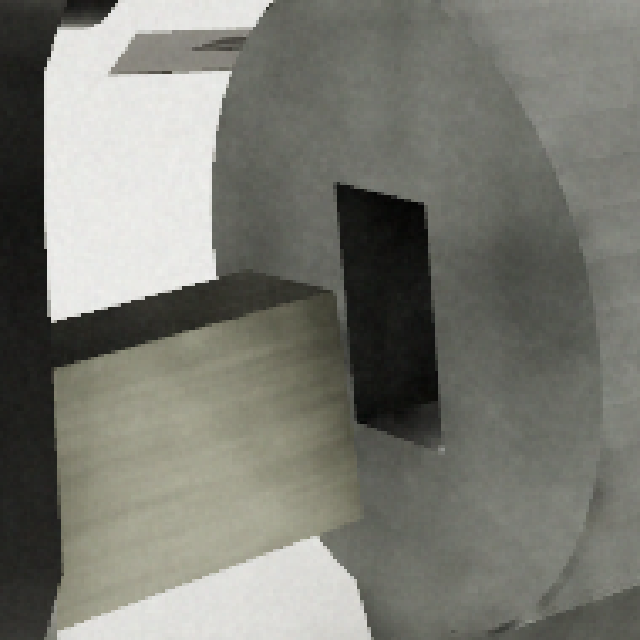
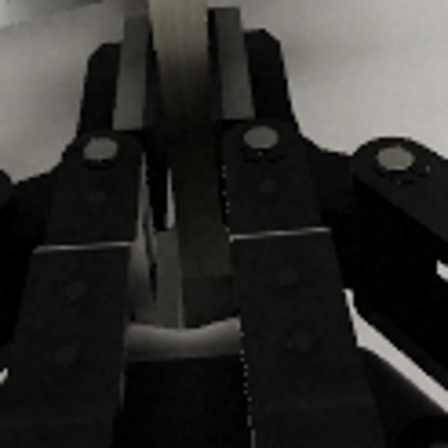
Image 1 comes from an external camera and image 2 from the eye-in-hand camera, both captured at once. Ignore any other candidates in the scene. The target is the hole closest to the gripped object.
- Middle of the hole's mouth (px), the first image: (388, 318)
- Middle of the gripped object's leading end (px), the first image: (309, 393)
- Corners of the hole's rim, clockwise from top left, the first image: (334, 182), (425, 203), (443, 453), (355, 422)
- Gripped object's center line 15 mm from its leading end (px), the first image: (131, 450)
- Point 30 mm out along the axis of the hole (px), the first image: (6, 404)
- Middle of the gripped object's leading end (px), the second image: (207, 252)
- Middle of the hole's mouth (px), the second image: (208, 296)
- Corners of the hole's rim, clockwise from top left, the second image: (180, 267), (234, 266), (238, 328), (179, 330)
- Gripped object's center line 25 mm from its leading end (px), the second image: (194, 140)
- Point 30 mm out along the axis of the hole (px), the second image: (203, 165)
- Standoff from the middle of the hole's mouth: 7.3 mm
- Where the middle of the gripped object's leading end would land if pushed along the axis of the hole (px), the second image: (208, 282)
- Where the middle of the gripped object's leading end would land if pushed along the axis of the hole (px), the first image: (392, 373)
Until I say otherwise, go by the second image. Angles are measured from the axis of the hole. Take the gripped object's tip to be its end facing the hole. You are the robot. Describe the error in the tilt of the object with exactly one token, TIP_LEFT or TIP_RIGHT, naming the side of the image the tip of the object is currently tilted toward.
TIP_RIGHT
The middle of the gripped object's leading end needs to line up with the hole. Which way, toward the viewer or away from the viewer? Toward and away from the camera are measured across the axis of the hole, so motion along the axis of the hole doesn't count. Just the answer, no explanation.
Toward
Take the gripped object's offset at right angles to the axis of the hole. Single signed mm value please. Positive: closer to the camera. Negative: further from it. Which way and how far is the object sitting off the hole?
-4.1
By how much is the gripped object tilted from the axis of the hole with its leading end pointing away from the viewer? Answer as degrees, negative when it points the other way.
-2
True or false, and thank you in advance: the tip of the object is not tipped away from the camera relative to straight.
True
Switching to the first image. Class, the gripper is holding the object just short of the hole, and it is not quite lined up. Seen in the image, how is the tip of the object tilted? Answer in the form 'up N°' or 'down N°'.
up 3°
